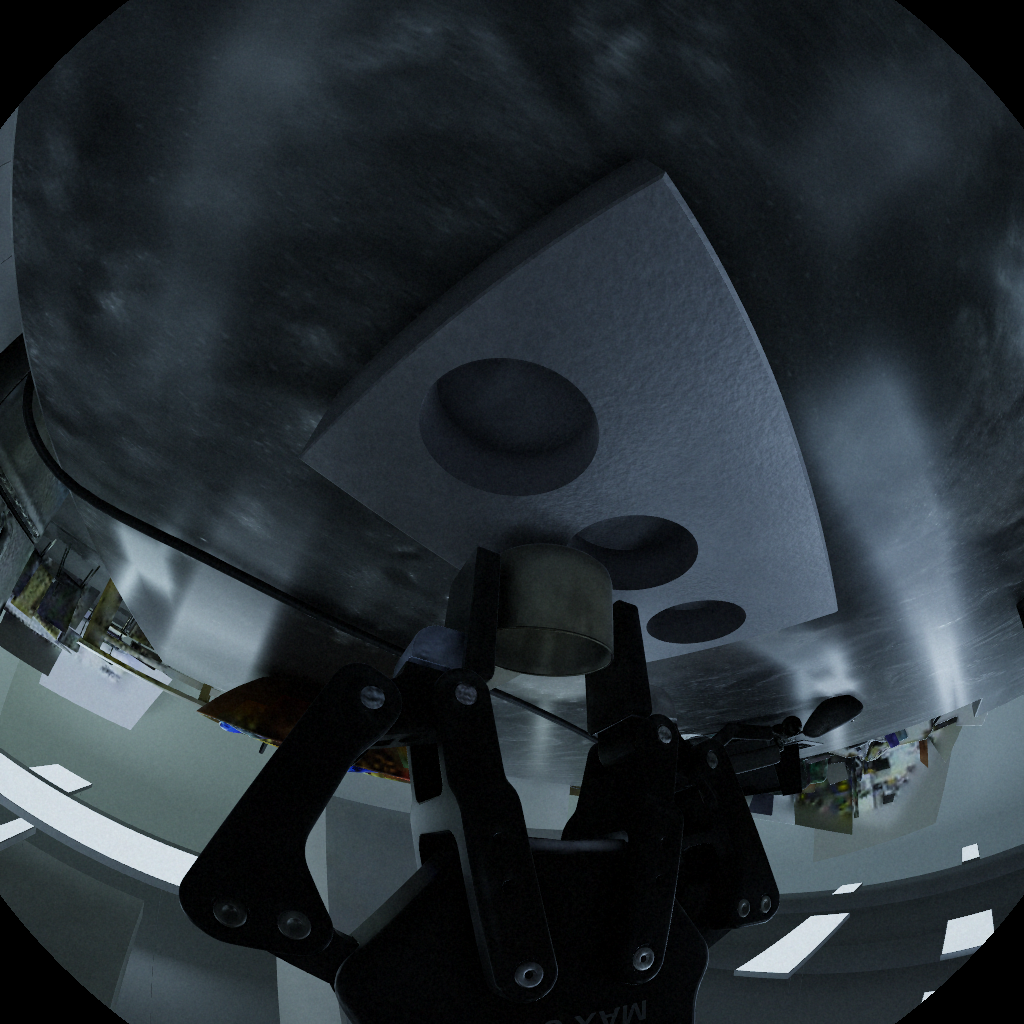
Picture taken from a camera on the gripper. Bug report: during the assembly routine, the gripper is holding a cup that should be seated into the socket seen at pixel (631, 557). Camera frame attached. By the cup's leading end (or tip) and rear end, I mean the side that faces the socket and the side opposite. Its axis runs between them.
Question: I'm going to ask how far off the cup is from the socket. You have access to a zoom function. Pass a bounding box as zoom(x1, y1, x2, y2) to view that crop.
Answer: zoom(420, 430, 850, 860)
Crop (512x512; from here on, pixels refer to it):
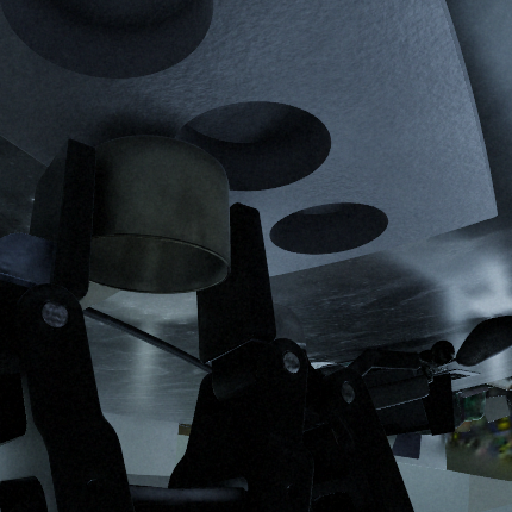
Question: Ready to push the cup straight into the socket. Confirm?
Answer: No. Move the cup 26 mm to the right and 3 mm nearer to the camera. Then guide it straight in.
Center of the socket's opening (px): (251, 151)
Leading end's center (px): (152, 169)
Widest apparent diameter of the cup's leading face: 139 px
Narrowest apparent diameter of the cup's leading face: 69 px
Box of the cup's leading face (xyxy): [83, 130, 222, 201]
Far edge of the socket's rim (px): (245, 191)
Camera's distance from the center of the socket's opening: 13.8 cm
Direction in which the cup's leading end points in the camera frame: [0.12, -0.79, 0.60]
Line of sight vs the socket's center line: 57°
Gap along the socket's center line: 4 mm
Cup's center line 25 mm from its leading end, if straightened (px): (144, 258)
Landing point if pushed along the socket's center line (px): (153, 156)
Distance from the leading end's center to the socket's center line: 26 mm
